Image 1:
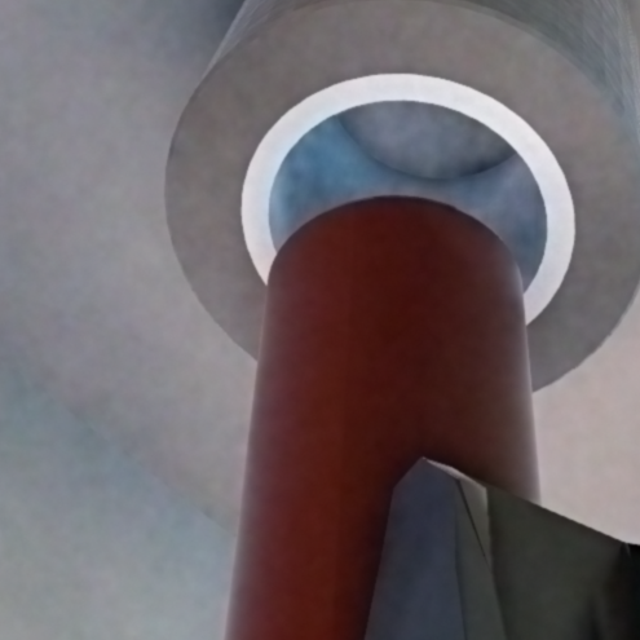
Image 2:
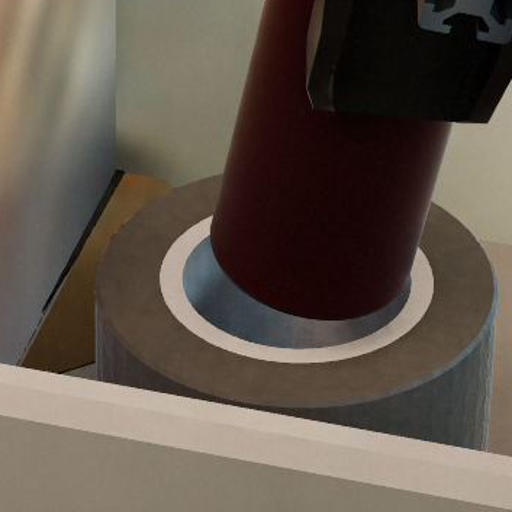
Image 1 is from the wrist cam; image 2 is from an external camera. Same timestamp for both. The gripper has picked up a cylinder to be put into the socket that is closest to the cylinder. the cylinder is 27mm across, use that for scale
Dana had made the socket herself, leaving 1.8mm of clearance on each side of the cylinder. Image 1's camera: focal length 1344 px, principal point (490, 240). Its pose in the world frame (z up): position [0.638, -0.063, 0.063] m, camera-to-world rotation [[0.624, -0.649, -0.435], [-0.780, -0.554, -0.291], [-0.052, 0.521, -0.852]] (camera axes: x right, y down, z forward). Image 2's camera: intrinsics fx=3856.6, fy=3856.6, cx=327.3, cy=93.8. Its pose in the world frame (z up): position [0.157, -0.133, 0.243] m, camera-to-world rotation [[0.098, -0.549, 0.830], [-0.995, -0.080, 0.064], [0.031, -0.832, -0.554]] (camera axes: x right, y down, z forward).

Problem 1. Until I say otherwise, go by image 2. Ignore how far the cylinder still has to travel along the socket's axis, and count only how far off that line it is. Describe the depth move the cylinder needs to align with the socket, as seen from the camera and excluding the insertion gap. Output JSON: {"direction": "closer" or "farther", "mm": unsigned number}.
{"direction": "farther", "mm": 3.5}
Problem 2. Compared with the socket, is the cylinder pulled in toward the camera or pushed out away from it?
Pulled in
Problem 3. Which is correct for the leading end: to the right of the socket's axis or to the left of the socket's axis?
Right
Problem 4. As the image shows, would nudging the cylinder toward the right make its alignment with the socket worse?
Yes
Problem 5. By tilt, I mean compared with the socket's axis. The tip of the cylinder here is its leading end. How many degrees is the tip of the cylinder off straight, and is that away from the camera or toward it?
5°, away from the camera
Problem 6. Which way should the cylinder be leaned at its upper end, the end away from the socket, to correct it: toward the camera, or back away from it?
Back away from it
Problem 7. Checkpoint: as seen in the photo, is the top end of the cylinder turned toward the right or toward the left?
right
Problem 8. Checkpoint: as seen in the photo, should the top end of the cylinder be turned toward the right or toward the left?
left
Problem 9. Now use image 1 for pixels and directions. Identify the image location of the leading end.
(395, 290)
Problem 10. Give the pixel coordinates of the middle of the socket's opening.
(407, 227)
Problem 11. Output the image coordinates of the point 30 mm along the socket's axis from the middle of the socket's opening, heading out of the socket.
(372, 397)
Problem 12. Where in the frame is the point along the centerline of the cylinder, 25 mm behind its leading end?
(392, 475)
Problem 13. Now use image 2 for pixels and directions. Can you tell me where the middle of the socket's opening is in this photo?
(296, 279)
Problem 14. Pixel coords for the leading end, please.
(309, 252)
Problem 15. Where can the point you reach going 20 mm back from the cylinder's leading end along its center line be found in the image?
(339, 137)
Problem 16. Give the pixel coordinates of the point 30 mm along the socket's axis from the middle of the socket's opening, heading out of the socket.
(303, 91)
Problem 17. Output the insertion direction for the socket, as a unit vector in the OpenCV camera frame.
[-0.03, 0.83, 0.55]
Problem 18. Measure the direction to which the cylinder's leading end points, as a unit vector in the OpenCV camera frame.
[-0.20, 0.76, 0.61]
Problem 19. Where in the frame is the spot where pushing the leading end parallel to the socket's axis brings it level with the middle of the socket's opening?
(308, 295)
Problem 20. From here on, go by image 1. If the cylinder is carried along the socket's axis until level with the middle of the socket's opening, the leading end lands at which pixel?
(402, 256)
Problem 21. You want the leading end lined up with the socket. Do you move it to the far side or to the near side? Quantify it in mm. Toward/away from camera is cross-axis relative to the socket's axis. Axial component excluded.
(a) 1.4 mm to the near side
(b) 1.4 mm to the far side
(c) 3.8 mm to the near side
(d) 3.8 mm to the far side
c
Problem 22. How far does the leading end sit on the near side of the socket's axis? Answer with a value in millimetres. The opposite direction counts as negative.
-3.8
